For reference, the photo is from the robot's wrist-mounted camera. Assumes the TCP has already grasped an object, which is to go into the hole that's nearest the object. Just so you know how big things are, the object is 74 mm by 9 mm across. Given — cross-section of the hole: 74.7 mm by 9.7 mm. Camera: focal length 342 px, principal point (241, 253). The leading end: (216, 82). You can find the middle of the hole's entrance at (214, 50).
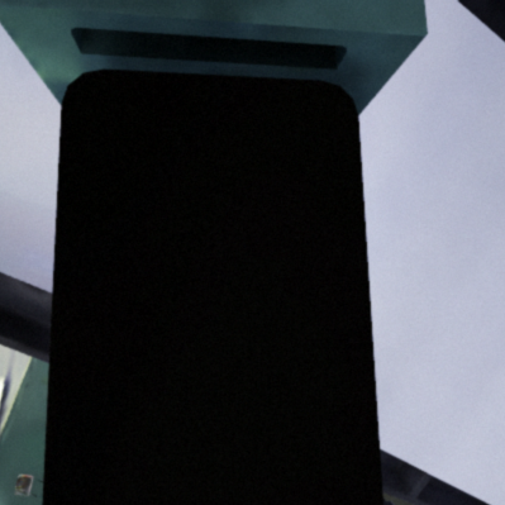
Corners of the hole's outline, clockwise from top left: (67, 26), (349, 46), (336, 69), (81, 53)
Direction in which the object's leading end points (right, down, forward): [-0.02, -0.99, 0.12]
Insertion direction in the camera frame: [-0.01, -0.99, 0.13]
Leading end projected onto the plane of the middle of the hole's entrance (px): (216, 36)
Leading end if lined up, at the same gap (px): (214, 93)
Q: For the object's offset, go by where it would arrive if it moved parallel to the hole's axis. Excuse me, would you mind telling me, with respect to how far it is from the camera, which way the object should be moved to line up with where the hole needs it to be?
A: Farther from the camera
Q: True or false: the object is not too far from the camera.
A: True
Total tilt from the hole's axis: 1°
